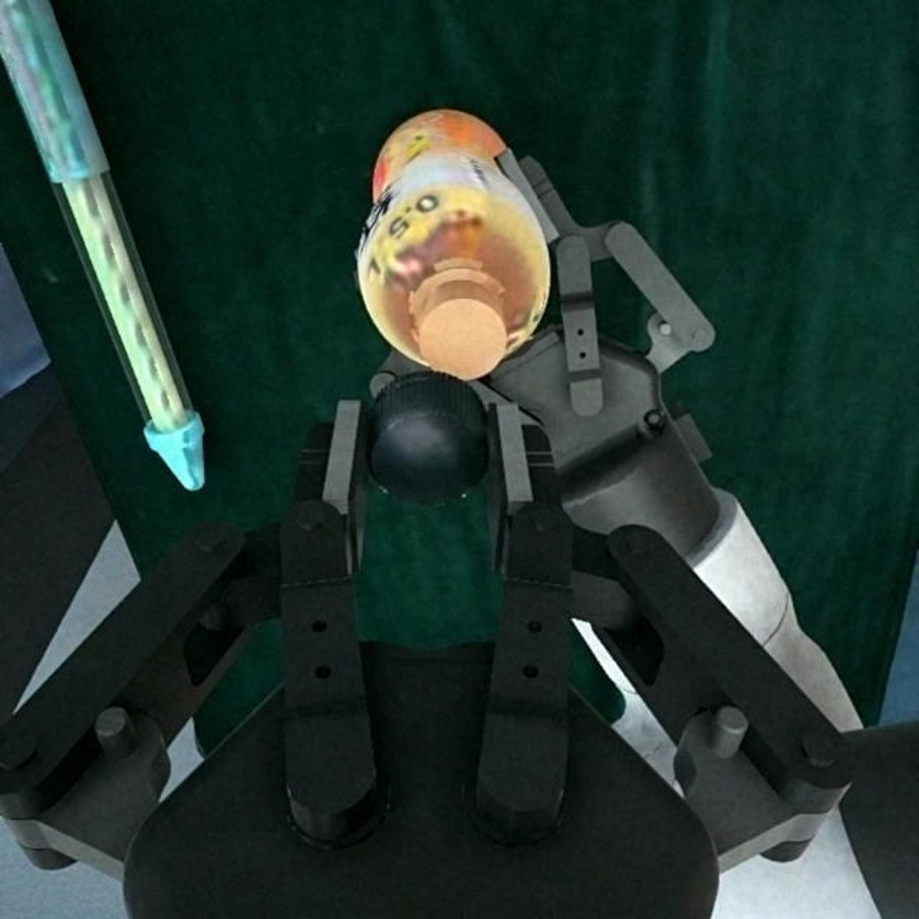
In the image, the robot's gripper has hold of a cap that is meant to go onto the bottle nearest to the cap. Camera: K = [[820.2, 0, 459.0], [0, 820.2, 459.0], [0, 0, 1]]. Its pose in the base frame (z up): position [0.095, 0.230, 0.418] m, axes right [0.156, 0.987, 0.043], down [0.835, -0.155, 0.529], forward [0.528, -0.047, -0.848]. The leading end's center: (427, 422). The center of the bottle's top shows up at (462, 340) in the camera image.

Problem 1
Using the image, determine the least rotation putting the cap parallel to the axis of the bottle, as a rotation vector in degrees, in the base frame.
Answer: [-1, -3, 0]
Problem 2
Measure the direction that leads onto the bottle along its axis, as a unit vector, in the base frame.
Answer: [0.00, 0.00, -1.00]
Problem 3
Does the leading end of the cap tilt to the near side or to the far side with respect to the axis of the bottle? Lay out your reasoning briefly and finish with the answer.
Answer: If it were straight, the cap would be seen about 29° from end-on
It's seen about 33° from end-on
Its back end leans 33 - 29 = 4° to the far side, so its leading end points to the near side
So: near side
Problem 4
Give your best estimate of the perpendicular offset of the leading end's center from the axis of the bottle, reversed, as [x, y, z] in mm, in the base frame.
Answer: [-5.7, 11.3, 0.0]
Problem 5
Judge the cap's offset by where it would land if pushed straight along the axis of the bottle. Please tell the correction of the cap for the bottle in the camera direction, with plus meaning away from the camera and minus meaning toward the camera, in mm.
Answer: -6.8 mm
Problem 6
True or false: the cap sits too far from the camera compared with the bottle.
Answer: True
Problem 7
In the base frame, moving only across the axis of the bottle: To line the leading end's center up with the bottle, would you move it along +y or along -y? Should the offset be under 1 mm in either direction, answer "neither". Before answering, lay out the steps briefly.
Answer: Move right ≈ 10.7 mm, along [0.11, 0.99, 0.00]
Move to the far side ≈ -6.8 mm, along [0.99, -0.11, 0.00]
y: 10.7 × 0.99 + -6.8 × -0.11 = 11.3 mm
So: +y
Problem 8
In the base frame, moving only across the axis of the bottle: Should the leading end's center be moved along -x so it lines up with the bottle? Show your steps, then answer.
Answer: Move right ≈ 10.7 mm, along [0.11, 0.99, 0.00]
Move to the far side ≈ -6.8 mm, along [0.99, -0.11, 0.00]
x: 10.7 × 0.11 + -6.8 × 0.99 = -5.6 mm
So: yes
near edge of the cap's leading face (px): (423, 369)
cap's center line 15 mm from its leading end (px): (427, 456)
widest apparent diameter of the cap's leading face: 119 px
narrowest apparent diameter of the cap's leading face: 100 px
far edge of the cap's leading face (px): (431, 470)
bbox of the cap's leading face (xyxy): [368, 369, 487, 470]
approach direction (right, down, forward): [-0.04, -0.53, 0.85]
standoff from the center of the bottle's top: 33.3 mm
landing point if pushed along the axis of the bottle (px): (426, 365)
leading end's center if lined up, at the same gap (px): (469, 395)
